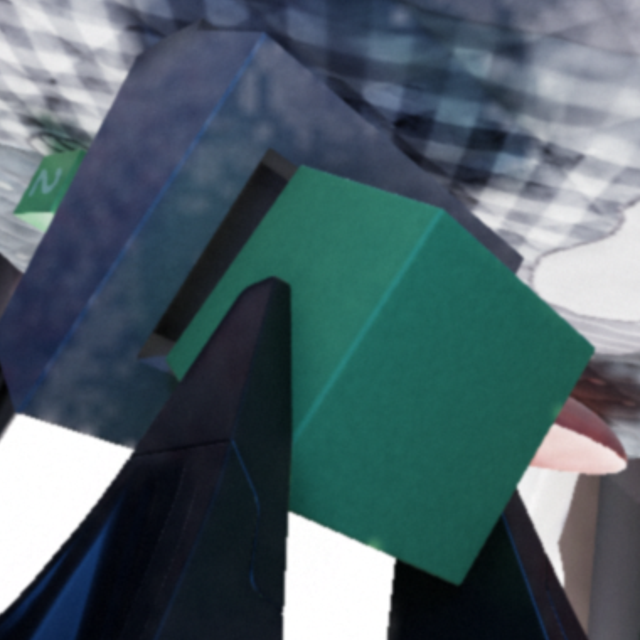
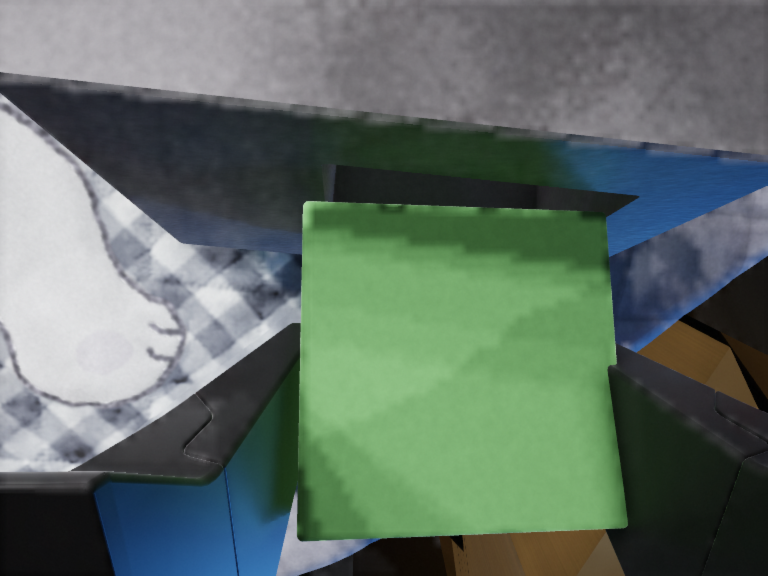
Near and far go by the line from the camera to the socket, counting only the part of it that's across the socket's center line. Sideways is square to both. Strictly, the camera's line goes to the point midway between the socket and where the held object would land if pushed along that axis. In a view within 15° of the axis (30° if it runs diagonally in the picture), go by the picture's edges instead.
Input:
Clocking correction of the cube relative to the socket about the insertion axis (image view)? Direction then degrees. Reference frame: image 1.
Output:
CCW 3 deg

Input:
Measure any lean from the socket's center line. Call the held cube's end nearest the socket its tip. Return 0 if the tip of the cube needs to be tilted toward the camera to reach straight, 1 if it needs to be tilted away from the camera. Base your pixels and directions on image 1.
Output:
0

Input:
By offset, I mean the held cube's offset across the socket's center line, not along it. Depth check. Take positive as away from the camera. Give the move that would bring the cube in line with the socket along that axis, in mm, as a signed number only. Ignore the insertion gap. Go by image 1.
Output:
-5

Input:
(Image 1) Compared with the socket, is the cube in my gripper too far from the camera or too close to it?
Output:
It's too far from the camera.

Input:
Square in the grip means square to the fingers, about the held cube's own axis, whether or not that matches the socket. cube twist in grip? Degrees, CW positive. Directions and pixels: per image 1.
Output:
+5°

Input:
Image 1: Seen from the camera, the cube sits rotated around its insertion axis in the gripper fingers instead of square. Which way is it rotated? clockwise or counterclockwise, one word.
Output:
clockwise
